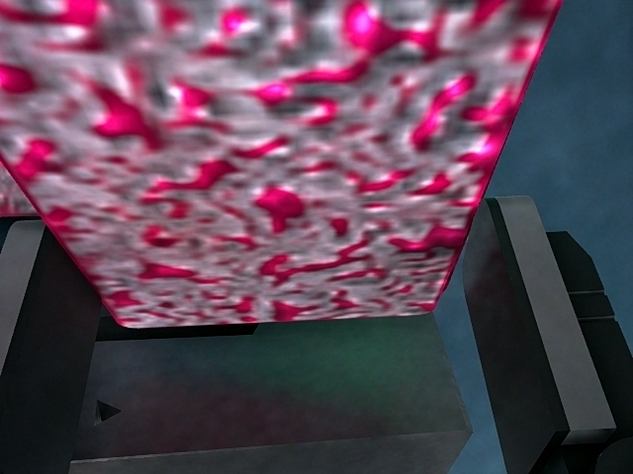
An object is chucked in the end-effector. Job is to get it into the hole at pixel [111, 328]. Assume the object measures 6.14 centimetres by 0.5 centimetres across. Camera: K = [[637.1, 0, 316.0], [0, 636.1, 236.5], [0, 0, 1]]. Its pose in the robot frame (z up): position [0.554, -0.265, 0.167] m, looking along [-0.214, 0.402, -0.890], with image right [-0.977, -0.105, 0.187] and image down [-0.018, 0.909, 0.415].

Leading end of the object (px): (286, 312)
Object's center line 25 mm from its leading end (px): (279, 251)
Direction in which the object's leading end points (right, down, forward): [0.01, 0.49, 0.87]
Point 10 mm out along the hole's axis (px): (107, 297)
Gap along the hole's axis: 13.1 mm
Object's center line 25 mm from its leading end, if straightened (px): (301, 218)
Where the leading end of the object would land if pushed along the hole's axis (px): (280, 351)
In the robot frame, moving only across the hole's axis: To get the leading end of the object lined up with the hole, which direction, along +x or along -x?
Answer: +x
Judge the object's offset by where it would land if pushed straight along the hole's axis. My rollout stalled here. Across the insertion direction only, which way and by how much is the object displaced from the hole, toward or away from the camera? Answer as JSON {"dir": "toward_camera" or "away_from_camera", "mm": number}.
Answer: {"dir": "toward_camera", "mm": 7.0}
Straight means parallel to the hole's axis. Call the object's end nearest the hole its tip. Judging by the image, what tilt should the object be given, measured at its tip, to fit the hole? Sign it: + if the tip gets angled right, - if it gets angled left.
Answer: -10°
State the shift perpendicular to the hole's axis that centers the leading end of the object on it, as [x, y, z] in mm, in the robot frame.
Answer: [34.0, -1.5, -7.2]
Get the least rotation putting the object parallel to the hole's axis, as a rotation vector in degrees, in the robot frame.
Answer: [14, -3, -9]
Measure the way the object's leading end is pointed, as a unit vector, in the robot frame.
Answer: [-0.20, 0.80, -0.57]
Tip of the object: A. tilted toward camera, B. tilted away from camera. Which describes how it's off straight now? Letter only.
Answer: B
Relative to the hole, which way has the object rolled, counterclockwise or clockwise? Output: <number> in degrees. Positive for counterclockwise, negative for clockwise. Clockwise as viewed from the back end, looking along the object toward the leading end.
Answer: -5
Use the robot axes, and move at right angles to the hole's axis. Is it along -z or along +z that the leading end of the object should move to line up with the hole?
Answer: -z
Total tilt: 17°
